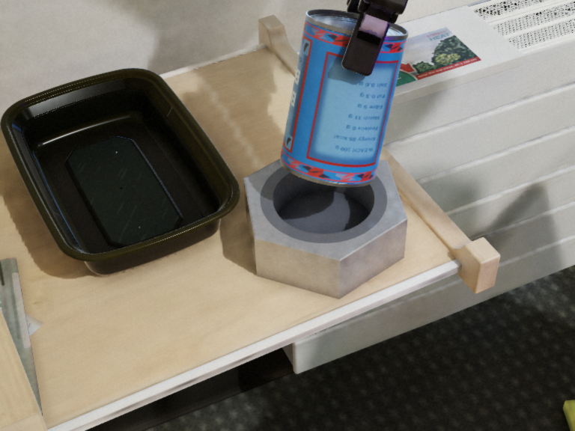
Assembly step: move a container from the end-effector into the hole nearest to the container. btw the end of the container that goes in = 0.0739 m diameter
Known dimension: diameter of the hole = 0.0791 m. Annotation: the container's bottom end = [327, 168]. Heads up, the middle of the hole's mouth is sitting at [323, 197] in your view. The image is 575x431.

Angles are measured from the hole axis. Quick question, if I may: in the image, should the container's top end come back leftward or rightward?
It should come back 11° leftward.
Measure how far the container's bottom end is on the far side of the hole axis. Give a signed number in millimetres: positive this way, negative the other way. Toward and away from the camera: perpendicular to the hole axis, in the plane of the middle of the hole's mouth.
4.1
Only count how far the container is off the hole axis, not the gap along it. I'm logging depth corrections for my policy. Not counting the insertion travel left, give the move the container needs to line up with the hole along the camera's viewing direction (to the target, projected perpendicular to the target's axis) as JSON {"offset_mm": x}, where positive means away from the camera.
{"offset_mm": -4.1}
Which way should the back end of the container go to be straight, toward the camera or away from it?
Toward the camera, by 23°.
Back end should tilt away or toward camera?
toward
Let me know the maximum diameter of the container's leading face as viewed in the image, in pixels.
97 px
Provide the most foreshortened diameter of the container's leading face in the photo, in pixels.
31 px
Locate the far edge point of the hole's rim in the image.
[323, 163]
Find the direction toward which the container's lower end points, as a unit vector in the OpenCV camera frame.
[-0.17, 0.91, 0.37]
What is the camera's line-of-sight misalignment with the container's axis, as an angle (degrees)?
71°
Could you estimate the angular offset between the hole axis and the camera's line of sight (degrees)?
47°
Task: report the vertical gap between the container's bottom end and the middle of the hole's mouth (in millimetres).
26.1 mm
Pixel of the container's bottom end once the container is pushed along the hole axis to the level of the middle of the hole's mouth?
[327, 193]
